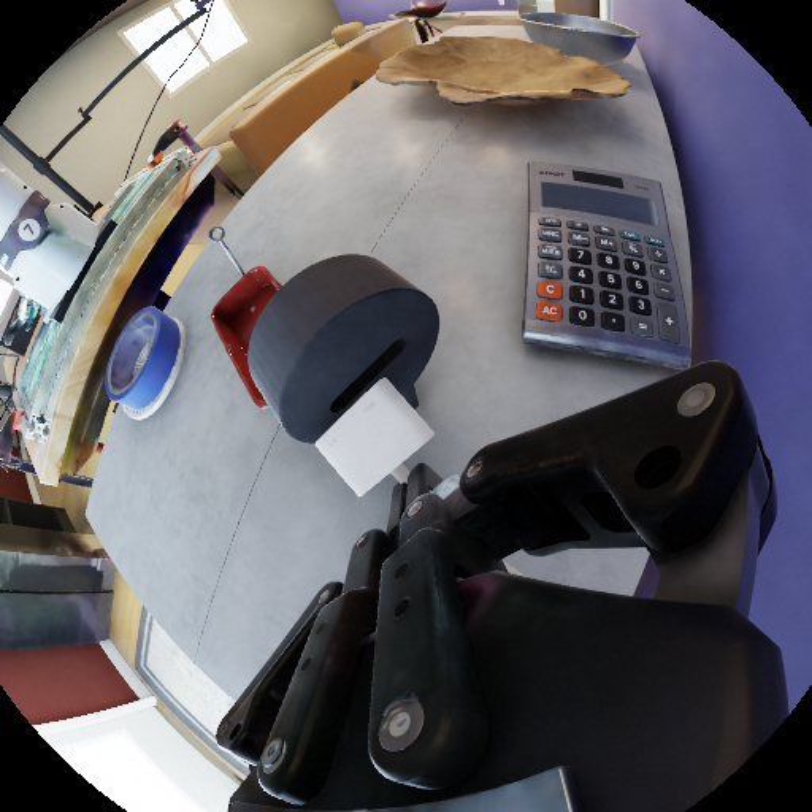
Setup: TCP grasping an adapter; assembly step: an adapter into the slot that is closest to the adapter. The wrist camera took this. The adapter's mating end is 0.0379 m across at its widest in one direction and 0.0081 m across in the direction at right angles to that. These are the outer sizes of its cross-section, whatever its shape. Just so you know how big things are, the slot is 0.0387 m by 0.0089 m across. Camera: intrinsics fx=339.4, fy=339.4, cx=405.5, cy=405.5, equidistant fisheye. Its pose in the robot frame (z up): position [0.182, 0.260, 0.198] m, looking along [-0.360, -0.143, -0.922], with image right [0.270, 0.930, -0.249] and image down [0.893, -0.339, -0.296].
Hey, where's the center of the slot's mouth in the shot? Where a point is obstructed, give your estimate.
x=368, y=375
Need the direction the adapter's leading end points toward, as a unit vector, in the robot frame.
[-0.87, -0.37, 0.33]
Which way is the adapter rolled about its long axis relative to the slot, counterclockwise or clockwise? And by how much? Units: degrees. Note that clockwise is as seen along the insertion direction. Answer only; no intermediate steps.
Counterclockwise, 14°
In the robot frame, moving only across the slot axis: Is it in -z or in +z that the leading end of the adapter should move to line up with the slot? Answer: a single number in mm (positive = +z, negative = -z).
-2
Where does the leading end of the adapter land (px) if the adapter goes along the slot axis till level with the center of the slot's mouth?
x=338, y=400
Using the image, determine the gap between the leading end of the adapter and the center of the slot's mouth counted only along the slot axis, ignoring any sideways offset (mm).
6 mm
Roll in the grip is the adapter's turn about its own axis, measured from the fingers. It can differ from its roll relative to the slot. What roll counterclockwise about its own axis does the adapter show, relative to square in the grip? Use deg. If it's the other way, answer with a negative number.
+6
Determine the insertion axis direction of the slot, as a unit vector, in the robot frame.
[-0.90, -0.43, 0.00]
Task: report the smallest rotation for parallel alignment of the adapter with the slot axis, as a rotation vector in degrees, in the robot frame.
[8, -17, 2]
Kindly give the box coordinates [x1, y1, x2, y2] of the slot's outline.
[330, 338, 405, 411]
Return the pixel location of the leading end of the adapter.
x=348, y=412
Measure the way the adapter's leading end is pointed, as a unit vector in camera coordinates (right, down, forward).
[-0.66, -0.75, 0.07]
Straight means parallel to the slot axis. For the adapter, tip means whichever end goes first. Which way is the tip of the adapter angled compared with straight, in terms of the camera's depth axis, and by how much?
Toward the camera, 19°
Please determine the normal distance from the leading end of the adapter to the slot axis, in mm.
14 mm
